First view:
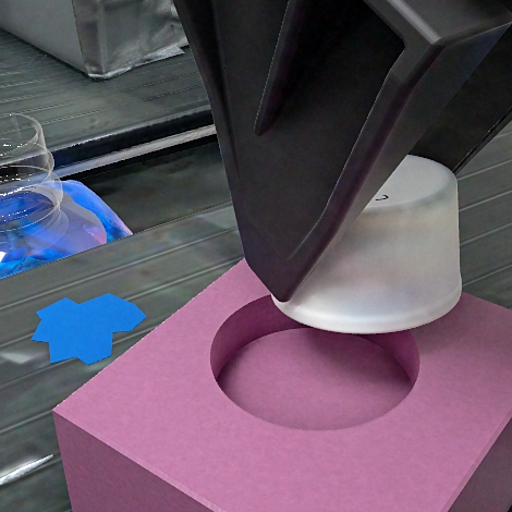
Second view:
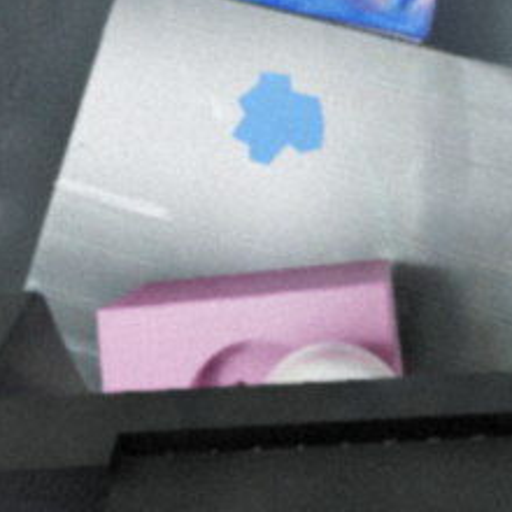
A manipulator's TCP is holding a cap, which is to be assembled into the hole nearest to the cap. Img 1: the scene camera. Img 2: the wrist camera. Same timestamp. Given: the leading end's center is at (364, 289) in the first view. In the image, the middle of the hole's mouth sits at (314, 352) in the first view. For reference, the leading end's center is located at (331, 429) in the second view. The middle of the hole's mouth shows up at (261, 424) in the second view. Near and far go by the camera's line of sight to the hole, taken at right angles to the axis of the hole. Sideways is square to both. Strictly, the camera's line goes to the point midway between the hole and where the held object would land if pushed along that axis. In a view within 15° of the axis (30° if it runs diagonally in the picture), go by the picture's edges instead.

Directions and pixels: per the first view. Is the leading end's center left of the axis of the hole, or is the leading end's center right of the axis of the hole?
right
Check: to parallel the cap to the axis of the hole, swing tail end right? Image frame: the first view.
yes
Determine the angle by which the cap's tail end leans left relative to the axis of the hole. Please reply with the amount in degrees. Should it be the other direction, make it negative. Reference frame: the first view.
+4
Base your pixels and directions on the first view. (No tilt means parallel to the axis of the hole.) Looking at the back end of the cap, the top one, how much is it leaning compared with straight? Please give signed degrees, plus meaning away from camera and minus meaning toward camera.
+12°
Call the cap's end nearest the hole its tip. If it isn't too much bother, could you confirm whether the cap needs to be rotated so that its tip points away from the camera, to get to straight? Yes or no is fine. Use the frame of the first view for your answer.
Yes
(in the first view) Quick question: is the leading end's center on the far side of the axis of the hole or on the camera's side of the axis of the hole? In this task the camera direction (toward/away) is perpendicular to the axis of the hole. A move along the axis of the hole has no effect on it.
far side
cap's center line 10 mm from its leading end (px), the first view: (363, 246)
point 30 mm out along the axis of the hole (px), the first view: (315, 231)
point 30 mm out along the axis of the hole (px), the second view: (232, 485)
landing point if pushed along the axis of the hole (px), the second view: (333, 420)
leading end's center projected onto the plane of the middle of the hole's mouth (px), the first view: (363, 306)
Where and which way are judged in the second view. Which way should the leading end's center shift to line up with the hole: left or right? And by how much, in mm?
17 mm left
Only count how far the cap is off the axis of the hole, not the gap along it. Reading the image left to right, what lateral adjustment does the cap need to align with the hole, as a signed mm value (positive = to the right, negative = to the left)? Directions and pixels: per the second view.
-17 mm
